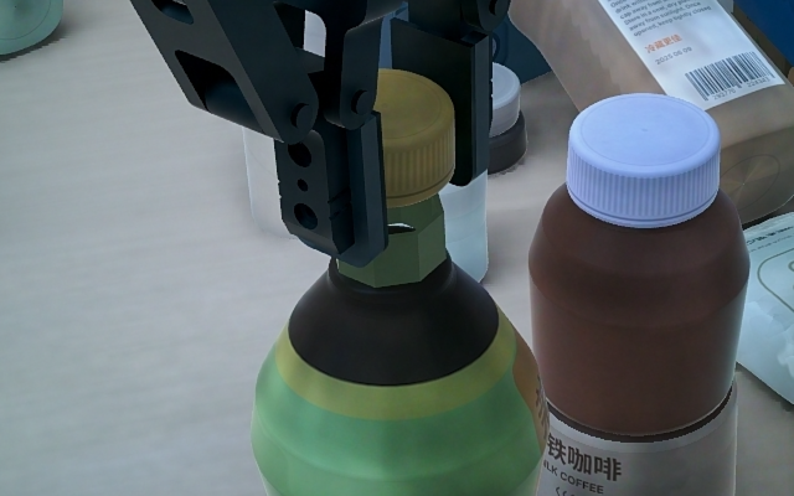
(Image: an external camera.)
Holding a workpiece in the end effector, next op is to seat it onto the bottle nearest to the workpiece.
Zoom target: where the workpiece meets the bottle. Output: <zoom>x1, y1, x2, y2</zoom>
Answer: <zoom>280, 60, 500, 280</zoom>
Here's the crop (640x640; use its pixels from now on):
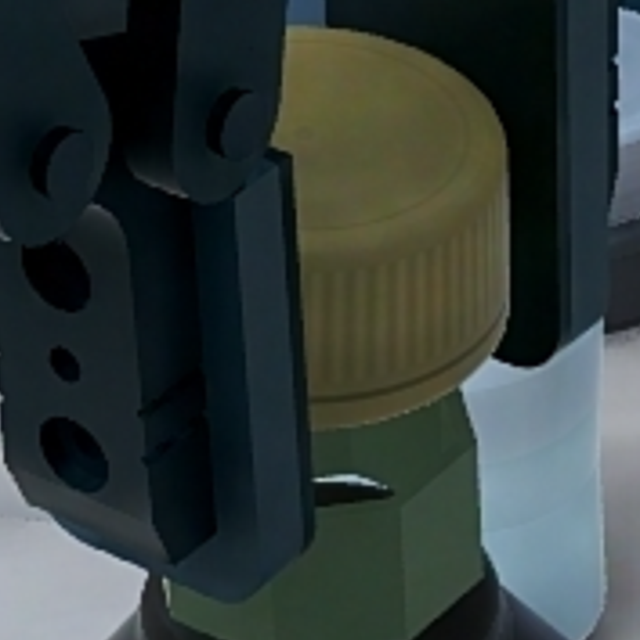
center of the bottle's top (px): (310, 425)
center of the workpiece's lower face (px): (299, 309)
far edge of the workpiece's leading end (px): (293, 187)
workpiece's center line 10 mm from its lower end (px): (302, 203)
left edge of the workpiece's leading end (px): (90, 310)
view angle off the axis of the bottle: 55°
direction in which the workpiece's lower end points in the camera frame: [-0.02, 0.77, 0.63]
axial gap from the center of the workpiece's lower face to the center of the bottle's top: 0.011 m
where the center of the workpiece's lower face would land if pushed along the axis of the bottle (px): (306, 424)
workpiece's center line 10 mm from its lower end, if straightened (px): (293, 199)
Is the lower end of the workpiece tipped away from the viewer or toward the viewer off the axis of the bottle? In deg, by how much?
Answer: away, 3°
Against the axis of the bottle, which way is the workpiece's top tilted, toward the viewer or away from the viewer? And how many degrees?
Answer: toward, 3°
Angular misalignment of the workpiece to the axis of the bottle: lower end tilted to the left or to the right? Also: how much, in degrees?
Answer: left, 4°
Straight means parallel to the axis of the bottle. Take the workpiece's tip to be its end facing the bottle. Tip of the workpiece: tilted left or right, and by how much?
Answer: Left by 4°
